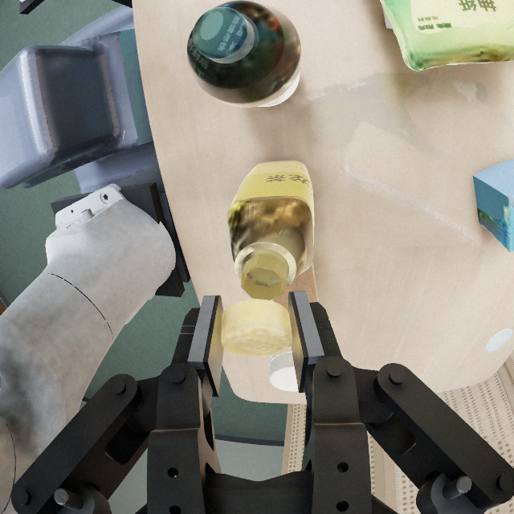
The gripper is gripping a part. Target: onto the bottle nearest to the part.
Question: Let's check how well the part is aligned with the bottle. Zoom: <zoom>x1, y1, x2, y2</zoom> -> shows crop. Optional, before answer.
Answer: <zoom>190, 210, 330, 350</zoom>
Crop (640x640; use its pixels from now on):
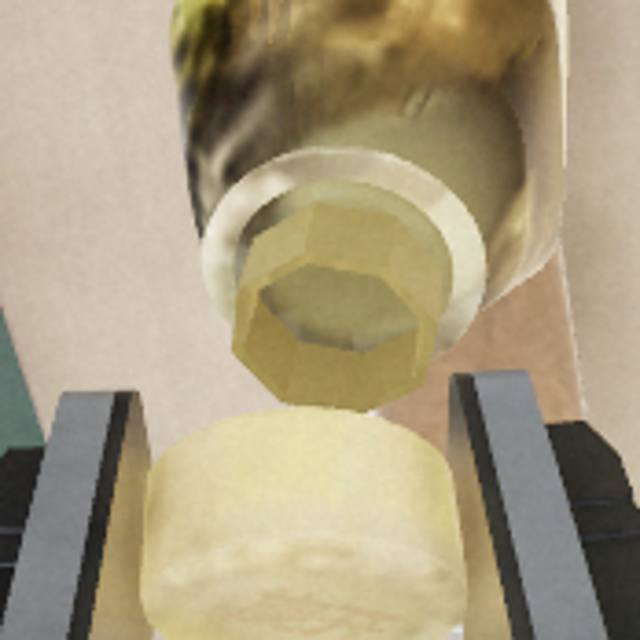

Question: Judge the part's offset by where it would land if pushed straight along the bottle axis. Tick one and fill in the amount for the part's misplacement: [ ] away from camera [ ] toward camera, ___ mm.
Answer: Toward camera, 3 mm

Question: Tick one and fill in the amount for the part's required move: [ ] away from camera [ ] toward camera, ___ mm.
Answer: Away from camera, 3 mm

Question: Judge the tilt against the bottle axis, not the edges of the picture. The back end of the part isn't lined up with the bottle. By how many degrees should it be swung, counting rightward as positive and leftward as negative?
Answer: -10.3°

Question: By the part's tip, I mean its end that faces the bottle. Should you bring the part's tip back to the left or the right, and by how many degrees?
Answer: The right, 10.3°

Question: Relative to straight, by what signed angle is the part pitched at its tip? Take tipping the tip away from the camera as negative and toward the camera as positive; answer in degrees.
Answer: +10.5°

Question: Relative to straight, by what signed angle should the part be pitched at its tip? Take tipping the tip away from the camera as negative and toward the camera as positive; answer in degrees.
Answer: -10.5°
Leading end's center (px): [298, 488]
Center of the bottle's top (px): [332, 339]
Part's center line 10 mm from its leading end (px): [299, 579]
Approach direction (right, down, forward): [0.14, -0.55, 0.82]
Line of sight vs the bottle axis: 40.1°

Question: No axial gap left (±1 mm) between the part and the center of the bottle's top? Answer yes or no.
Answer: No
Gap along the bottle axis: 27 mm
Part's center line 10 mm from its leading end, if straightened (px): [282, 566]
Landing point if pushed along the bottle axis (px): [332, 317]
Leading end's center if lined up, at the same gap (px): [298, 510]
